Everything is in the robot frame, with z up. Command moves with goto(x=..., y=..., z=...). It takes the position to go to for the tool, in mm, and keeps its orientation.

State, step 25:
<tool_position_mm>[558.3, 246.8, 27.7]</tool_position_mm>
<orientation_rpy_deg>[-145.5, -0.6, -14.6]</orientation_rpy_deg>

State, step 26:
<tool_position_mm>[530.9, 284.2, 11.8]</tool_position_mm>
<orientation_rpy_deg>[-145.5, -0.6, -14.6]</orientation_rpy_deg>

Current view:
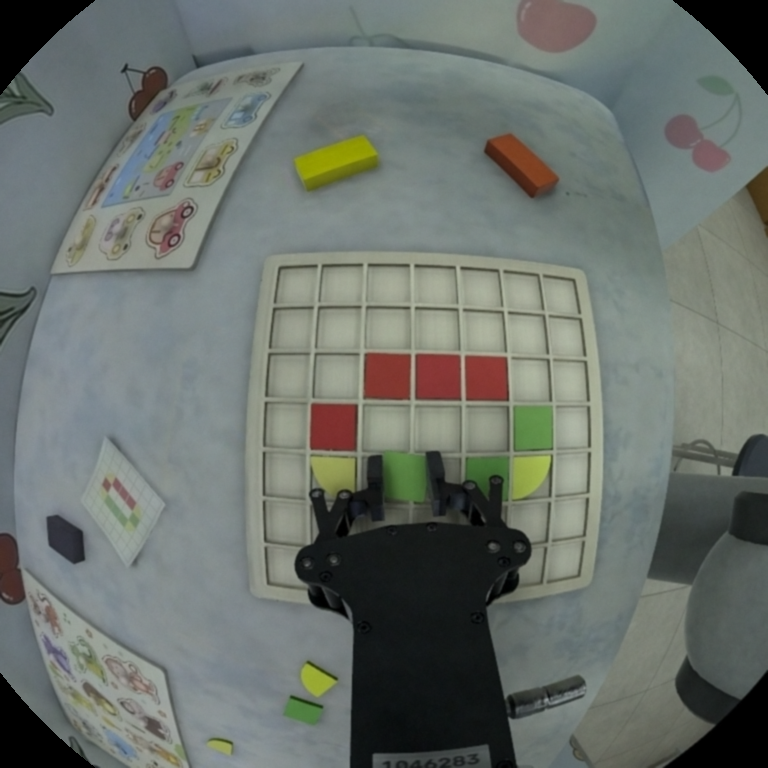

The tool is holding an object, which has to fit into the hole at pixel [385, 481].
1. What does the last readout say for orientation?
[-145.5, -0.6, -14.6]
